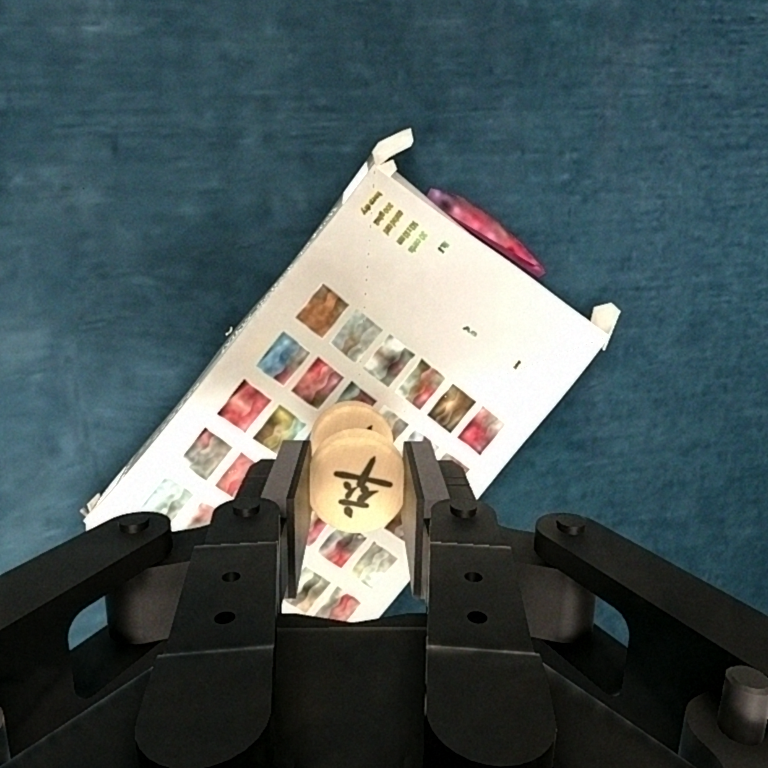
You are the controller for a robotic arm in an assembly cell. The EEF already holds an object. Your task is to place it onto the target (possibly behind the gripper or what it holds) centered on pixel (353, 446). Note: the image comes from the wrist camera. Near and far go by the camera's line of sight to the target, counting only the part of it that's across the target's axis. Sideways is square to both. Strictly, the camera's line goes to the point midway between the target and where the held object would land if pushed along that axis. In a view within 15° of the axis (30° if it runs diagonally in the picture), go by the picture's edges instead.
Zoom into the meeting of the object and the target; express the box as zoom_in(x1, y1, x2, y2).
zoom_in(250, 340, 450, 540)
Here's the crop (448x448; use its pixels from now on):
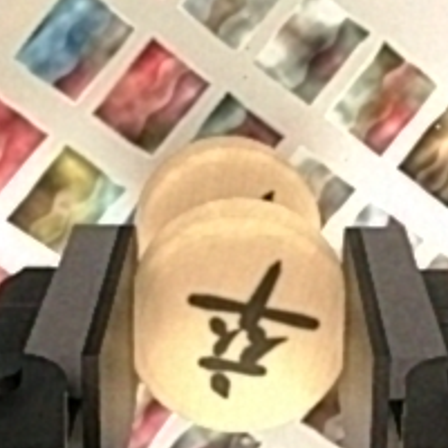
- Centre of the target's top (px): (231, 238)
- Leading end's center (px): (239, 299)
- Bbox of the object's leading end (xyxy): [131, 195, 347, 401]
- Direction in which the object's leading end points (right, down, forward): [-0.03, -0.18, 0.98]
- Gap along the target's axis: 2.68 cm
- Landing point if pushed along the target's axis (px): (214, 240)
